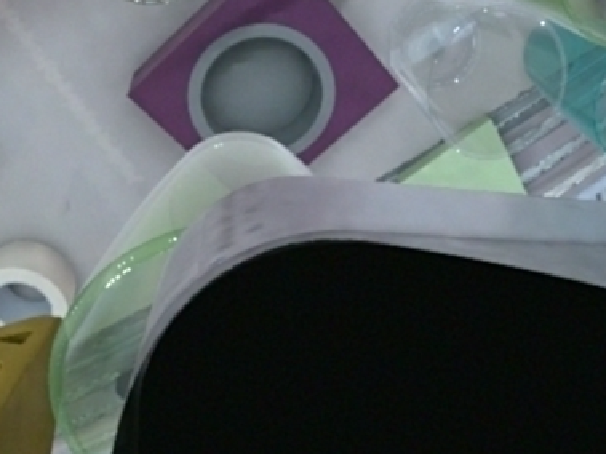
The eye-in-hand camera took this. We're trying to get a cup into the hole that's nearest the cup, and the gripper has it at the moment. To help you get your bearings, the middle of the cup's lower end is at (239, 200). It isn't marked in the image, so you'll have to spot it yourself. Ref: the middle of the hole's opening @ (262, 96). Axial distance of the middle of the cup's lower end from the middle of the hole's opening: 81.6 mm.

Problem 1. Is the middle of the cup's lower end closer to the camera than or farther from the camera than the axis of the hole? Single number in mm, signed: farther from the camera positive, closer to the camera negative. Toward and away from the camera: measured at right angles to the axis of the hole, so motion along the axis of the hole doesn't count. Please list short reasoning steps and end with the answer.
Leading end at (239, 200), hole at (262, 96)
Gap along the axis ≈ 81.6 mm
Pushed straight in, it lands at (226, 130)
Its miss has a component of 22.4 px farther from the camera
Scale that way ≈ 1.71 px/mm
Offset = 22.4 / 1.71 = 13.1 mm
Final answer: 13.1
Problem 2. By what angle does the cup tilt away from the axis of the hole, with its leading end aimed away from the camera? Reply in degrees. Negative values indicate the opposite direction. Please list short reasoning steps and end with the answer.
If it were straight, the cup would be seen about 29° from end-on
It's seen about 18° from end-on
Its tail end leans 29 - 18 = 11° closer to the camera, so its leading end points farther from the camera
Final answer: 11
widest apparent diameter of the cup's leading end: 141 px
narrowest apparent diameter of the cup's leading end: 133 px
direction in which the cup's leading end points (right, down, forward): [0.00, -0.26, 0.96]
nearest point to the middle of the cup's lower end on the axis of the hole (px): (287, 158)
